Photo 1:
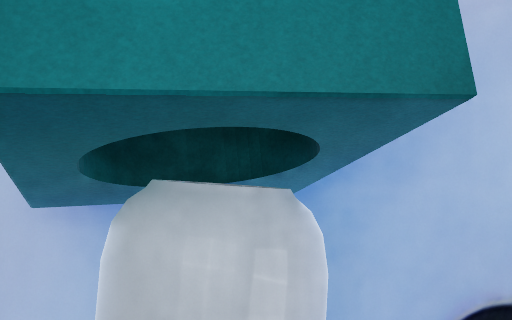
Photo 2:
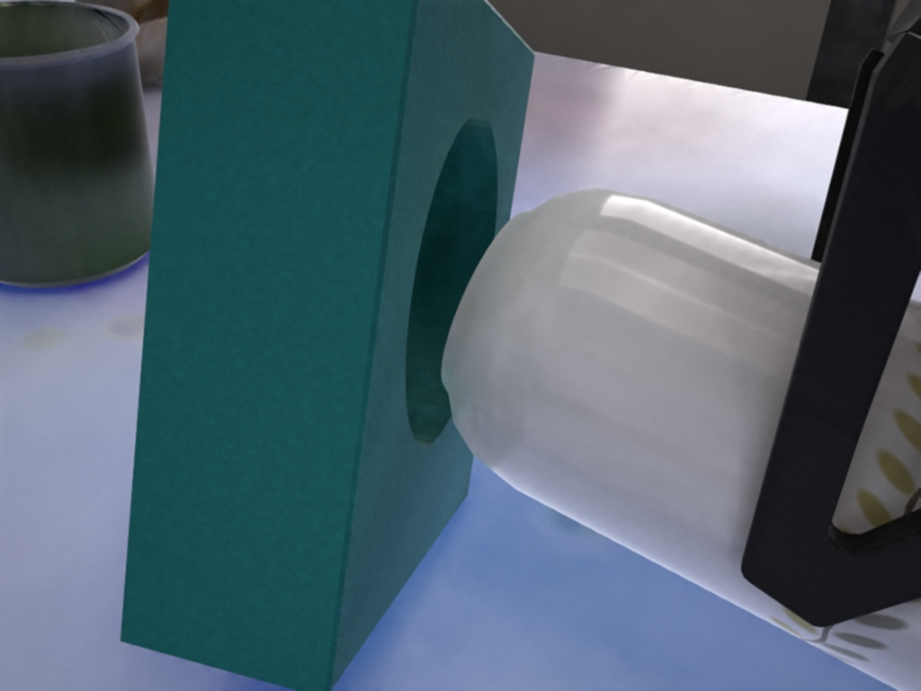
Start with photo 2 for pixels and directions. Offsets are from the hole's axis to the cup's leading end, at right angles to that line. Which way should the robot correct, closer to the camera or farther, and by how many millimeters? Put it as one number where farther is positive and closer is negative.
-6 mm

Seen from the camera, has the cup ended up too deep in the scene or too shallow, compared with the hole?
Too deep

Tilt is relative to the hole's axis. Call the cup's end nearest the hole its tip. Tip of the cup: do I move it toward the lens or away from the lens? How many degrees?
Toward the lens, 4.1°

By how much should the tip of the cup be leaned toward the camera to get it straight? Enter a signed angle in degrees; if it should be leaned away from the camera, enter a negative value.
4.1°

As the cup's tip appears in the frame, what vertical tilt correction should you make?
Tip tilted down

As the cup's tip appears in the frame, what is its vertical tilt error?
Tip tilted up

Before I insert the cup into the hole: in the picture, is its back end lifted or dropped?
Dropped

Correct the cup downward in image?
No

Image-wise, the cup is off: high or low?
Low
